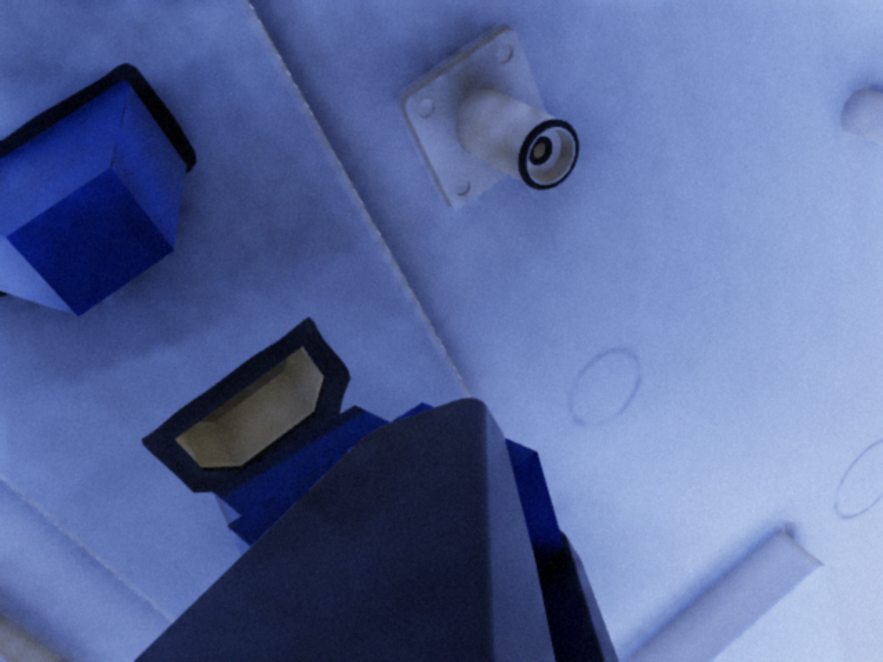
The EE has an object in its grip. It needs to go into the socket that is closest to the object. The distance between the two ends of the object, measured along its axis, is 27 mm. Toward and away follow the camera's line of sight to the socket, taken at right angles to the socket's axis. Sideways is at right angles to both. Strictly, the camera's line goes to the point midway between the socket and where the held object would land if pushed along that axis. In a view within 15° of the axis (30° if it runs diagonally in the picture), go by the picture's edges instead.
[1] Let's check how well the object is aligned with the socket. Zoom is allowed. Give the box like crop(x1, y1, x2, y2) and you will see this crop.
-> crop(100, 202, 560, 662)
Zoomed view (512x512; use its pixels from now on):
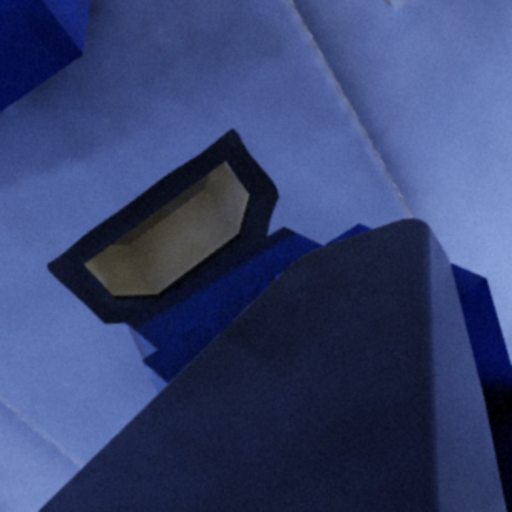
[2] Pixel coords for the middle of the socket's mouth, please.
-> [175, 240]
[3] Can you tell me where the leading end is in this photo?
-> [223, 308]
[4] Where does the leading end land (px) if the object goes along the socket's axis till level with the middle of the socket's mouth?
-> [152, 199]
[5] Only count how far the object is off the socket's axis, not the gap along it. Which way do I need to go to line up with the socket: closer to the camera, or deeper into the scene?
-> Deeper into the scene.
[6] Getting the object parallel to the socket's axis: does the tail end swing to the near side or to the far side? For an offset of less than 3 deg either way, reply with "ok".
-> Far side
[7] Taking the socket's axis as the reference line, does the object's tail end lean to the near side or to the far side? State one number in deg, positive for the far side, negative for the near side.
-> -11
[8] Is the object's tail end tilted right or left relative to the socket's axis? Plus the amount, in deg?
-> Right, 12 deg
